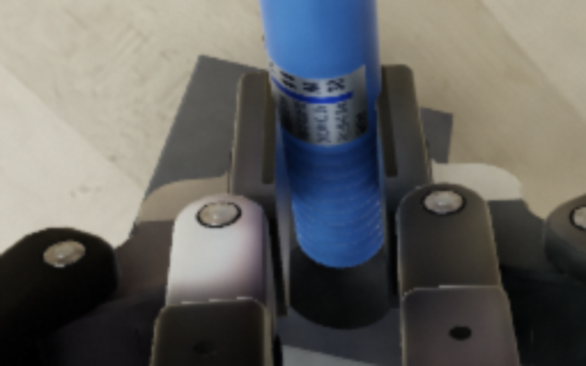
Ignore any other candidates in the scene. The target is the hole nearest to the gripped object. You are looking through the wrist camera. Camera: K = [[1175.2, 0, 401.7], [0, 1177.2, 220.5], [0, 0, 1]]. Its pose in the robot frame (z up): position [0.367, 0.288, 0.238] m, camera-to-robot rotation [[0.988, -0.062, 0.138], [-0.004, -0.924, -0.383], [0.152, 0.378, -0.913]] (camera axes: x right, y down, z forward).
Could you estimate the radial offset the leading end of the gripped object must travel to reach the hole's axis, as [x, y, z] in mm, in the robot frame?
[-0.6, -3.1, 7.3]

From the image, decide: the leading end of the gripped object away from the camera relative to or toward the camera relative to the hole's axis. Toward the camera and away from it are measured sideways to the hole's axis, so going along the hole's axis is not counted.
Away

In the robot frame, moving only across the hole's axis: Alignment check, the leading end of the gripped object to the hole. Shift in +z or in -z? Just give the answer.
+z

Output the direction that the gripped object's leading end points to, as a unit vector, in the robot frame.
[0.10, -0.82, -0.56]

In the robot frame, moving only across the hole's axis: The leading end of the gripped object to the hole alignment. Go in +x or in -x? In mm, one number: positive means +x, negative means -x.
-0.6

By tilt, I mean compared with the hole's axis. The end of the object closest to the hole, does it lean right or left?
It leans right.

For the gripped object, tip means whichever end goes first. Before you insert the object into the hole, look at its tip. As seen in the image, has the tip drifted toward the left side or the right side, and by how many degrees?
The right side, 11 degrees

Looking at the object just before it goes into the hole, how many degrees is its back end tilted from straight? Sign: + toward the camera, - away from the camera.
+14°

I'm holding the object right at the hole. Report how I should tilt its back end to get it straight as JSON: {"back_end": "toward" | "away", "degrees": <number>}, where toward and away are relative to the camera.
{"back_end": "away", "degrees": 14}
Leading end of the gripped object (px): (341, 229)
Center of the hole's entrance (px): (338, 282)
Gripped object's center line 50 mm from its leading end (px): (323, 48)
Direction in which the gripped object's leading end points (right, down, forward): [0.01, 0.54, 0.84]
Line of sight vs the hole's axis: 43°
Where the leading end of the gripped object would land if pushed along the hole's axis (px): (336, 250)
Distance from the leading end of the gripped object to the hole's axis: 7.9 mm
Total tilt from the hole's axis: 18°
